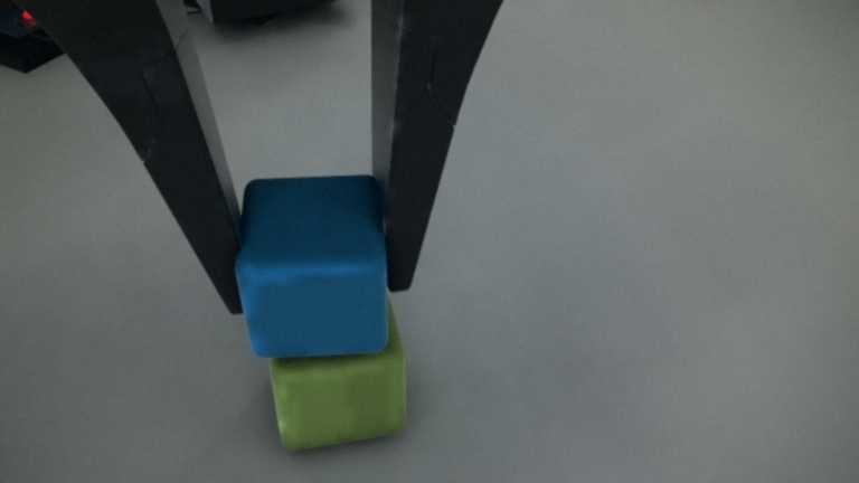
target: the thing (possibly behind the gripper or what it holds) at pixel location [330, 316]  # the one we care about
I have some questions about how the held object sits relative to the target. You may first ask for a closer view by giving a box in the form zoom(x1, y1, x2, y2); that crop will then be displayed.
zoom(220, 90, 530, 400)
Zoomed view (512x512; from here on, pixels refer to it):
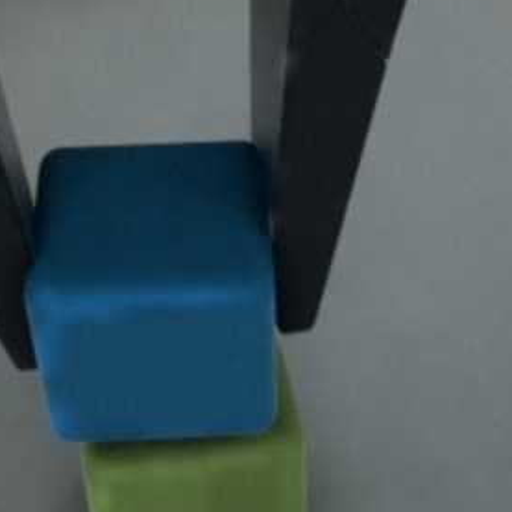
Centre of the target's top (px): (181, 373)
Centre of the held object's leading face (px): (166, 364)
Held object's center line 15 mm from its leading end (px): (157, 280)
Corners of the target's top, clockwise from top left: (71, 321), (265, 294), (302, 429), (87, 463)
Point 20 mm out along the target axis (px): (170, 249)
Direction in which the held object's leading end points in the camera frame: [-0.02, 0.71, 0.70]
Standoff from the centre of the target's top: 1.2 mm
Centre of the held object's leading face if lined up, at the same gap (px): (181, 366)
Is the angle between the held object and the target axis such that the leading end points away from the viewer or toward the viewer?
Away
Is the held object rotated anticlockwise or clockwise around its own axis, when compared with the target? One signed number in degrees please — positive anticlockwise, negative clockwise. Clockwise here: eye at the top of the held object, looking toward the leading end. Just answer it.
-8
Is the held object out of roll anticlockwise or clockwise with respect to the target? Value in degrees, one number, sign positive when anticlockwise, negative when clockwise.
-8
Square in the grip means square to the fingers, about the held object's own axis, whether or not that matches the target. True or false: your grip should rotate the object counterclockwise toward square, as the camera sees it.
True
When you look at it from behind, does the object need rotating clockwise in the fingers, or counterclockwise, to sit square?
counterclockwise
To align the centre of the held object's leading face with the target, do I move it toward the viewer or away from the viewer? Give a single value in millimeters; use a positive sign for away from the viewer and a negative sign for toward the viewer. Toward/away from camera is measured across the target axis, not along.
-0.6
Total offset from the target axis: 1.9 mm
